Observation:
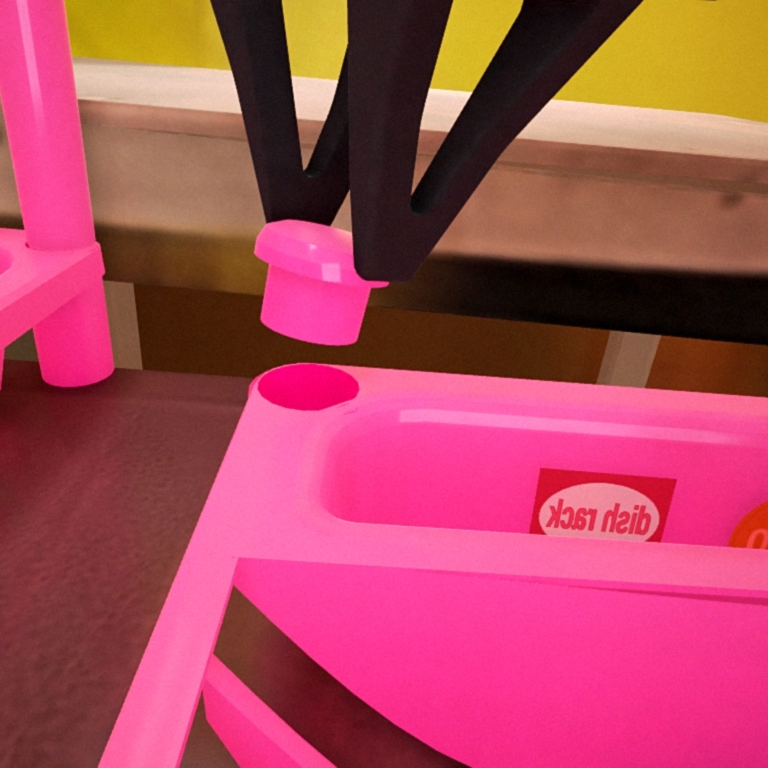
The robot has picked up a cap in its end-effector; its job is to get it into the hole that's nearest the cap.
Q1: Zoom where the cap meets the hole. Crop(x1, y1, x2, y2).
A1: crop(180, 170, 500, 490)
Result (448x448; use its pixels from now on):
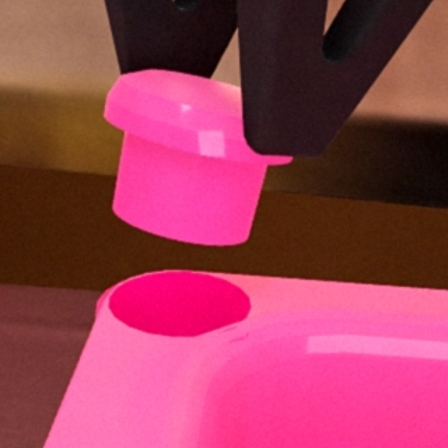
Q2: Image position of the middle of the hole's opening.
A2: (180, 303)
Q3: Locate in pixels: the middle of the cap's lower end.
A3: (181, 220)
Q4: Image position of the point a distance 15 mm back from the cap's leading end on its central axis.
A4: (201, 129)
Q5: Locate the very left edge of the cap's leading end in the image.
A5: (112, 206)
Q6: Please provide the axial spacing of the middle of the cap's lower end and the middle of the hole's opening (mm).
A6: 15
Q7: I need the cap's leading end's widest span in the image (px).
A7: 138
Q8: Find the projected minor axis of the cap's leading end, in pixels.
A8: 37
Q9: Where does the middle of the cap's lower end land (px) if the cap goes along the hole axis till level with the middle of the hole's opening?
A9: (179, 302)
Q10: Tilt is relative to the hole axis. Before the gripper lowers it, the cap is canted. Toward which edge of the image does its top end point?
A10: Right
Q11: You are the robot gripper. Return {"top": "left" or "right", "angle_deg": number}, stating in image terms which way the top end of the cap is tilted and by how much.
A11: {"top": "right", "angle_deg": 10.2}
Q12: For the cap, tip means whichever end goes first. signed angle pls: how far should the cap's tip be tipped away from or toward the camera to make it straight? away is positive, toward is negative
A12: +7.1°
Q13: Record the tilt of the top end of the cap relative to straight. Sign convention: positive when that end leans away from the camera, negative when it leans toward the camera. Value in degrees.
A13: 7.1°
